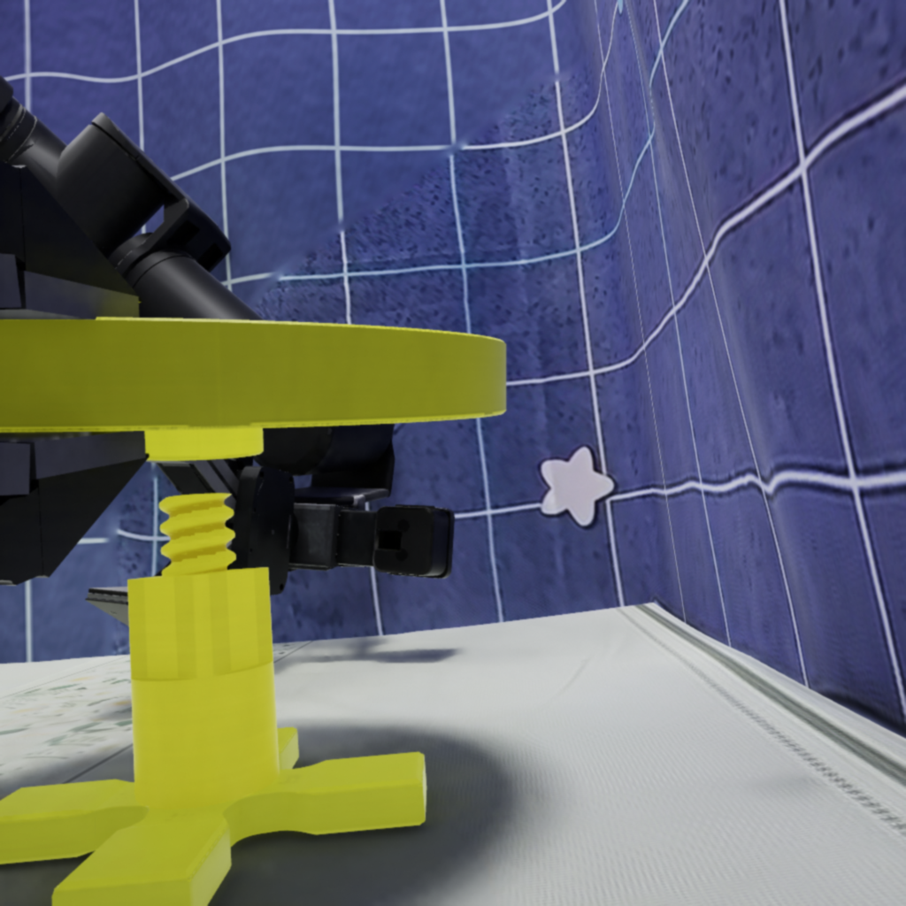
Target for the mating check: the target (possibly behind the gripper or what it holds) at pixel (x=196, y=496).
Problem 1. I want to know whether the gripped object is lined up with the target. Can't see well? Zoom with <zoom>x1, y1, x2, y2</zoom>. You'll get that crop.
<zoom>70, 300, 310, 540</zoom>
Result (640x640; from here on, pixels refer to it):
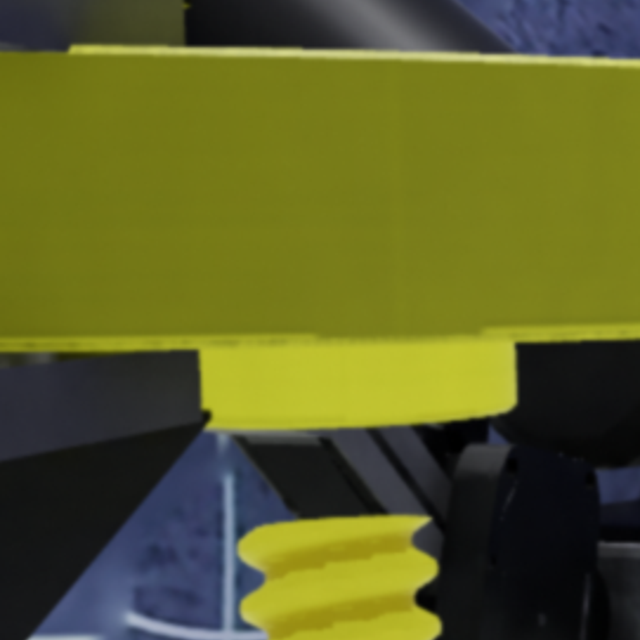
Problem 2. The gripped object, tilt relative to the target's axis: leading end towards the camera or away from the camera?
Away
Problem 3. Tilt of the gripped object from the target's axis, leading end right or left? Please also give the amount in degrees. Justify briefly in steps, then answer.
Leading end at (335, 412)
30 mm back along its center line: (326, 153)
If it were straight, that would be at (323, 161)
The difference has a component of 3.1 px right
At about 9.02 px/mm, that's 3.1 / 9.02 = 0.3 mm
Its top leans asin(0.3 / 30) = 1° that way, so its leading end points left
Final answer: 1° left
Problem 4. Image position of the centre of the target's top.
(338, 524)
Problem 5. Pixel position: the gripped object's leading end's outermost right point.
(516, 406)
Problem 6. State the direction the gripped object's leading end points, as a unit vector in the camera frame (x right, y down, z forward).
[0.00, 1.00, 0.09]
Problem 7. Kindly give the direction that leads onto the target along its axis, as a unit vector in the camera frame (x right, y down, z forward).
[0.08, 0.99, -0.10]
